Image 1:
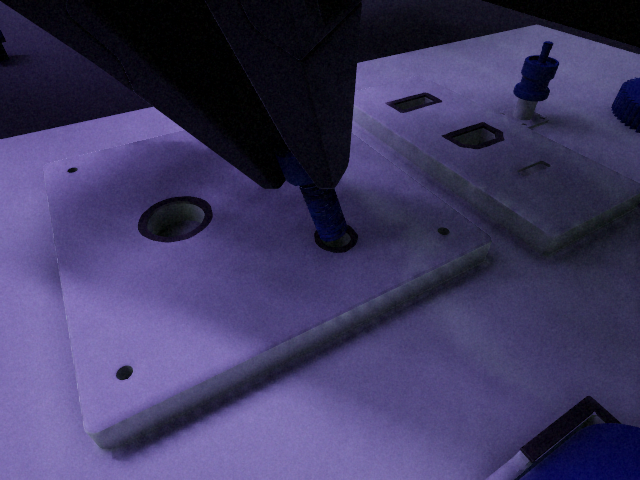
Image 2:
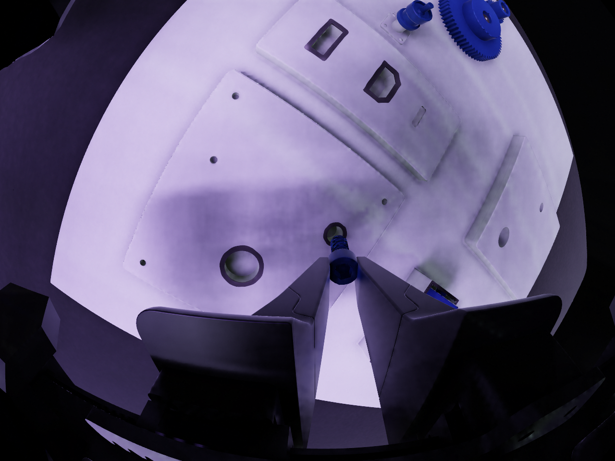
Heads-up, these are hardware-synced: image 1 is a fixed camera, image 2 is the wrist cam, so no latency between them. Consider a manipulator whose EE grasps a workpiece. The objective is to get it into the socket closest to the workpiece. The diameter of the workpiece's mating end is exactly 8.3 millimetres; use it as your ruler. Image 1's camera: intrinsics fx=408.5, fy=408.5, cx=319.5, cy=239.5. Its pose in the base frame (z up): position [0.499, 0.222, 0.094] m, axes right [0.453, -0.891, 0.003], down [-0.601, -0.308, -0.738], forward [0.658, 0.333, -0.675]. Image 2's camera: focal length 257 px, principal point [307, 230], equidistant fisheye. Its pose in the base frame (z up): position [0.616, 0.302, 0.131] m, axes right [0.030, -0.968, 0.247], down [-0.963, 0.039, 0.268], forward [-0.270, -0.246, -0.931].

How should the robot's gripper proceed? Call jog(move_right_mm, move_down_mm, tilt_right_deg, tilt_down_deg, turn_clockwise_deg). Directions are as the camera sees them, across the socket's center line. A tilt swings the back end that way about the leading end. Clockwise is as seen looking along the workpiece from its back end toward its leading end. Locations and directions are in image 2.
jog(-0.3, -2.7, 17, -5, 0)
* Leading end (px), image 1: [333, 231]
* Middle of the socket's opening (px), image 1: [335, 236]
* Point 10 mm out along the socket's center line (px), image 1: [336, 209]
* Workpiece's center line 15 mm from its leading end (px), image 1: [317, 187]
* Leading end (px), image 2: [338, 242]
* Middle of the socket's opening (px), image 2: [335, 234]
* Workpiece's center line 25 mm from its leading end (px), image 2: [342, 267]
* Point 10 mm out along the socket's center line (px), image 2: [342, 240]
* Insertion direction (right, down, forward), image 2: [-0.25, -0.27, 0.93]
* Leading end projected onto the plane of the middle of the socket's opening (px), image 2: [335, 239]
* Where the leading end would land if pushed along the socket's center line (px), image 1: [332, 243]
